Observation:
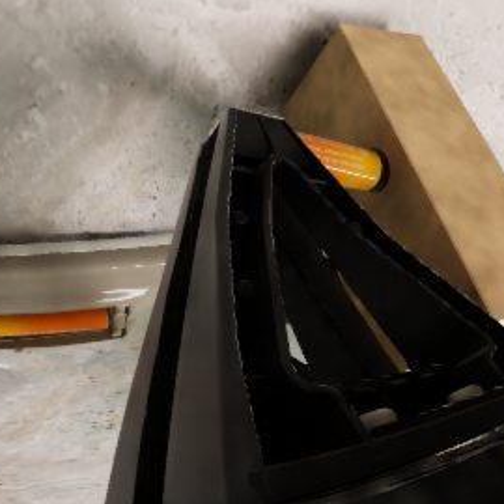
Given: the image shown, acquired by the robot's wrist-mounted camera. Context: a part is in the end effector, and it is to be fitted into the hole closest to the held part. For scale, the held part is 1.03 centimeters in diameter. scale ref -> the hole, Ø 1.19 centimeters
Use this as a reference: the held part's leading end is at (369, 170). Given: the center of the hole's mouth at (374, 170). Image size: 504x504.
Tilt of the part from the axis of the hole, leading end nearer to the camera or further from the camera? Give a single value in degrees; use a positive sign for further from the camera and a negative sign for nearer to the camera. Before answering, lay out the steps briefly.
Leading end at (369, 170)
10 mm back along its center line: (339, 164)
If it were straight, that would be at (338, 173)
The difference has a component of 1.0 px nearer to the camera
At about 2.48 px/mm, that's 1.0 / 2.48 = 0.4 mm
Its rear end leans asin(0.4 / 10) = 2° that way, so its leading end points further from the camera
=> 2
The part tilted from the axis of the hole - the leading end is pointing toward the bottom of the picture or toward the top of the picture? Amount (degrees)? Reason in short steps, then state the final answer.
Leading end at (369, 170)
10 mm back along its center line: (339, 164)
If it were straight, that would be at (338, 173)
The difference has a component of 8.8 px toward the top of the picture
At about 4.1 px/mm, that's 8.8 / 4.1 = 2.1 mm
Its rear end leans asin(2.1 / 10) = 12° that way, so its leading end points toward the bottom of the picture
=> 12 degrees down
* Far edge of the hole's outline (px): (360, 171)
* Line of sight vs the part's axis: 49 degrees
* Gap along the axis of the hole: 3.1 mm
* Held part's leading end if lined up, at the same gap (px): (365, 171)
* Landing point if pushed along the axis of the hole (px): (378, 170)
